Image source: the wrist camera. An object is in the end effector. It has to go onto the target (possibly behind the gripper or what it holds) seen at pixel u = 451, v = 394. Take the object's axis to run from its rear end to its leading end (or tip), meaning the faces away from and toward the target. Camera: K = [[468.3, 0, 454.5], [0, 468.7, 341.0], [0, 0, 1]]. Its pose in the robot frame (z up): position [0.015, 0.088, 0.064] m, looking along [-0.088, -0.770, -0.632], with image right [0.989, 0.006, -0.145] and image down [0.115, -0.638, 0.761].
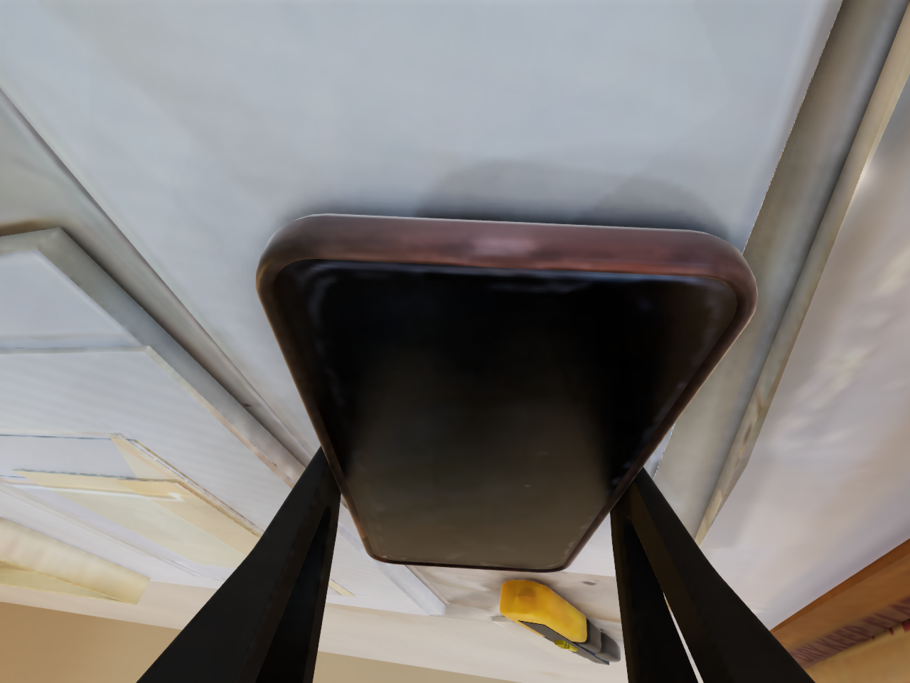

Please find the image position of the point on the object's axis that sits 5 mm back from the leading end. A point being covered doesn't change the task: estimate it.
(478, 473)

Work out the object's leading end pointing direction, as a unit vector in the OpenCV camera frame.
[0.05, -0.76, 0.64]

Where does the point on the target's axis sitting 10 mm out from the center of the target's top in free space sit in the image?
(445, 431)

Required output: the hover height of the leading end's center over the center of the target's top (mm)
5 mm

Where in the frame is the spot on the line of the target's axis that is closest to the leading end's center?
(448, 411)

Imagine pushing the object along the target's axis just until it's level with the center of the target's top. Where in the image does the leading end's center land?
(480, 439)

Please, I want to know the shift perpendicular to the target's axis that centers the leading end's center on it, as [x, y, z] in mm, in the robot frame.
[-8.0, 20.2, 0.0]

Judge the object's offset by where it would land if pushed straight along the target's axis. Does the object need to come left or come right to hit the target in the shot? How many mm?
Left, 9 mm

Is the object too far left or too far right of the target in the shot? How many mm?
Right, 9 mm

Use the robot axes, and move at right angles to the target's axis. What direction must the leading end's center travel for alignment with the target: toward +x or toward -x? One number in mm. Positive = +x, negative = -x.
-8

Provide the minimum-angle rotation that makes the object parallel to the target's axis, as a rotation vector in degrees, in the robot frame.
[1, -5, 0]

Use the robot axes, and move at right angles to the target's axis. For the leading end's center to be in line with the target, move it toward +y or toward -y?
+y

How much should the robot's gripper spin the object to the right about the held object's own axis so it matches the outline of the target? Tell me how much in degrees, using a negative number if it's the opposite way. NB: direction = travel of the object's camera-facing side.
-11

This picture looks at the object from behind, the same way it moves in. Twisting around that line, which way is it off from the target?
Clockwise.

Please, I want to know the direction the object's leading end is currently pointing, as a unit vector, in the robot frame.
[-0.09, -0.01, -1.00]

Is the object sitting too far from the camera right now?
Yes

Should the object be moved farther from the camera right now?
No

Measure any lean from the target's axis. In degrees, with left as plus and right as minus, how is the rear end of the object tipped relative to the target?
-5°

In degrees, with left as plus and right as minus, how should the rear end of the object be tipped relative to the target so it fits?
+5°

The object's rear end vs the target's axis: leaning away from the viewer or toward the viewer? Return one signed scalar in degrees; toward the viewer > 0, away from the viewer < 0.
1

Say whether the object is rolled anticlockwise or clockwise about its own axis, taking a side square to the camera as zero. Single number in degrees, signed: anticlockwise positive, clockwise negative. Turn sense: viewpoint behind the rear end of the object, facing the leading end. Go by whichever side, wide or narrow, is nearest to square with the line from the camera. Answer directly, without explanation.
-3
